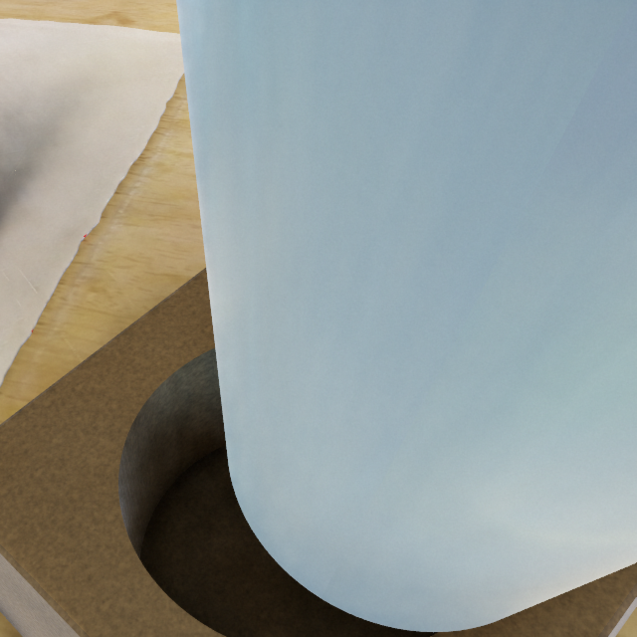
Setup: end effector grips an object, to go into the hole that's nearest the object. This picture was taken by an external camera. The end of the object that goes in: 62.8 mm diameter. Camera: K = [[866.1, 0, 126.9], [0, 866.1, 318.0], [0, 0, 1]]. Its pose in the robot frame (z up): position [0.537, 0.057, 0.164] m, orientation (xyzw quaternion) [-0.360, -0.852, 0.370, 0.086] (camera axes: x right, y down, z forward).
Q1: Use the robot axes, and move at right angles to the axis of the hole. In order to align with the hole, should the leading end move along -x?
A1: no

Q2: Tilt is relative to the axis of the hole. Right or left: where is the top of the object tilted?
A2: right

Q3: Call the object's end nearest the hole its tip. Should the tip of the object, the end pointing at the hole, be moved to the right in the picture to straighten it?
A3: Yes

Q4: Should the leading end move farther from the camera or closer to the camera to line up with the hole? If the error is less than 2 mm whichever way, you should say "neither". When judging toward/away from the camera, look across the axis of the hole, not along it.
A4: farther

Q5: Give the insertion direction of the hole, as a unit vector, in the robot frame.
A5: [0.00, 0.00, -1.00]

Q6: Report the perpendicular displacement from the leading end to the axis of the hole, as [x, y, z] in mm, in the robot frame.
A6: [4.6, -13.7, 0.0]

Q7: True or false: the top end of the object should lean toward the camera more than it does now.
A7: False

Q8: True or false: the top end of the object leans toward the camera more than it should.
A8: True

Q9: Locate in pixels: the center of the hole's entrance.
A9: (308, 469)

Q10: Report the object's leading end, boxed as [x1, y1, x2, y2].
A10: [227, 318, 578, 634]

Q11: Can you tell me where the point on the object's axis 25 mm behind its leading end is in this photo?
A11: (443, 375)

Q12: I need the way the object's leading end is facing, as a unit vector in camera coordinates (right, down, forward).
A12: [0.01, 0.58, 0.81]

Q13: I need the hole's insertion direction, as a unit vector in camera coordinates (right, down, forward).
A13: [0.12, 0.69, 0.71]

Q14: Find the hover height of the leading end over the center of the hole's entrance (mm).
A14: 11.8

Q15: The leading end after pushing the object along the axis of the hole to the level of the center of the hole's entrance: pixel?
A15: (391, 499)
